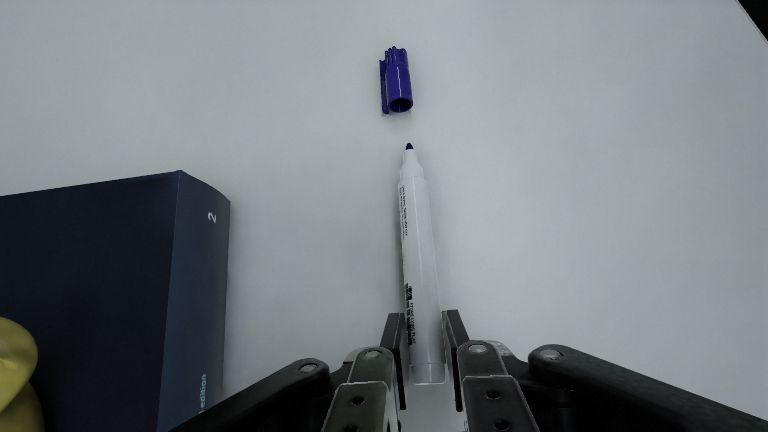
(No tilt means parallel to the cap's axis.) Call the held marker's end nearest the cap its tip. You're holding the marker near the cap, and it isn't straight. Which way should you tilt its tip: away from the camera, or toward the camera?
toward

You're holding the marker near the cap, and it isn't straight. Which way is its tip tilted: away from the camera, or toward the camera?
away

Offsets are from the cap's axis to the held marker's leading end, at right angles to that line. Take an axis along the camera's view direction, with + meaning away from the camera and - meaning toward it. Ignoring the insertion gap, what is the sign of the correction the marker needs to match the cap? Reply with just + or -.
+

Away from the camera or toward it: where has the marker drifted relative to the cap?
Toward it

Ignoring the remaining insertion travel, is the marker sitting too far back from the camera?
No.

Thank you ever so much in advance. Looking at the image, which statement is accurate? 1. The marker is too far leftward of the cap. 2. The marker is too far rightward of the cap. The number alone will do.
2

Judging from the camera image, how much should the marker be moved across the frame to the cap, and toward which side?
2.7 mm toward the left
